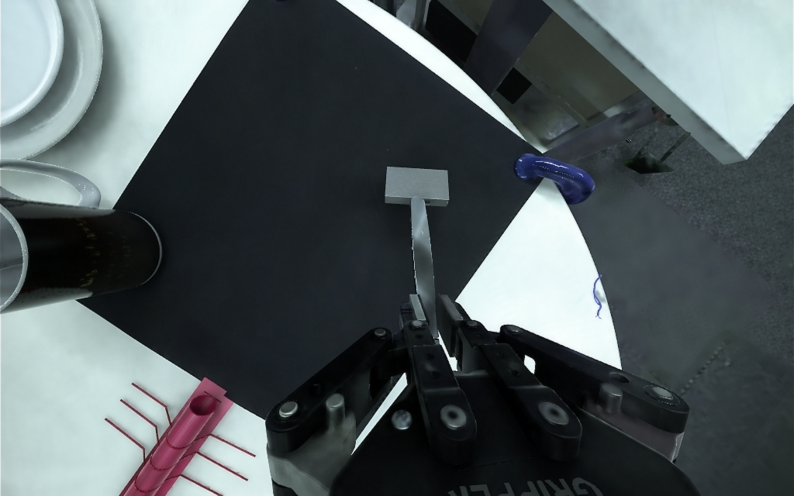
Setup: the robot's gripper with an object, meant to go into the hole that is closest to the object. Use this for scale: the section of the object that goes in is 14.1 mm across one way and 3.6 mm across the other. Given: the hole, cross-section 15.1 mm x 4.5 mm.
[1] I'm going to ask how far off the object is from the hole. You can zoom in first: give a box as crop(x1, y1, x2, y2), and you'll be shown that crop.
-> crop(380, 160, 480, 260)
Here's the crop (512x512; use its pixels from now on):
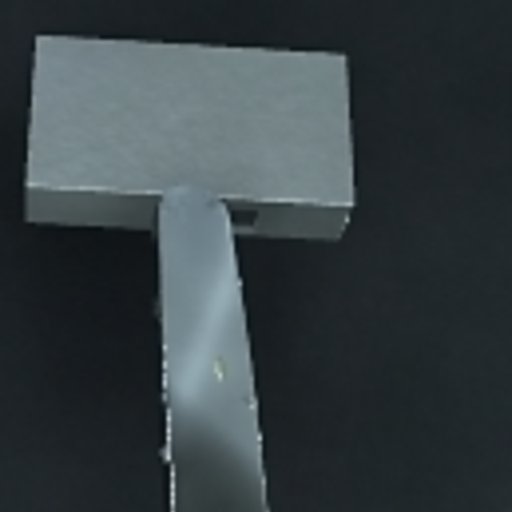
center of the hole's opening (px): (213, 215)
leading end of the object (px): (188, 192)
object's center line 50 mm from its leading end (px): (213, 464)
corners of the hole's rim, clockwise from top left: (171, 205), (258, 210), (254, 225), (168, 220)
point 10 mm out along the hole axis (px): (213, 264)
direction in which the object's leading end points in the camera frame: [-0.04, -0.90, 0.43]
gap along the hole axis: 2 mm
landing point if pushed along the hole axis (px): (188, 181)
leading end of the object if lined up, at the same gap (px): (213, 226)

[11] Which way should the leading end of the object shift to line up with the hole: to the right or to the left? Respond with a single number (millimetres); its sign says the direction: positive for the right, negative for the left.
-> 4

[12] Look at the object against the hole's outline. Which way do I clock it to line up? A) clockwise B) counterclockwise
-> B

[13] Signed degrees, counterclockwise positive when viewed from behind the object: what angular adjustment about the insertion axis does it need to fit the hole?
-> +14

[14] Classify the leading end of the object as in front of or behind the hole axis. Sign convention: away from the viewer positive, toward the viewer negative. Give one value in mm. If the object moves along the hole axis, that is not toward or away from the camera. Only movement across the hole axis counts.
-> -10

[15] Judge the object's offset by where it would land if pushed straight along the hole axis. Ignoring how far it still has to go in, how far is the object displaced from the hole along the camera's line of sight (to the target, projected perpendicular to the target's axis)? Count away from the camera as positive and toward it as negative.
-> -10 mm

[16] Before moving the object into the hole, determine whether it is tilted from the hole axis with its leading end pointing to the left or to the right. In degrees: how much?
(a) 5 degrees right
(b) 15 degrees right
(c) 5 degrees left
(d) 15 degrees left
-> c

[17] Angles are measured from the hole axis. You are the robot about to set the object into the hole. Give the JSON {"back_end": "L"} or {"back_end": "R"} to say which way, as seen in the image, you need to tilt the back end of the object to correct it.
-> {"back_end": "L"}
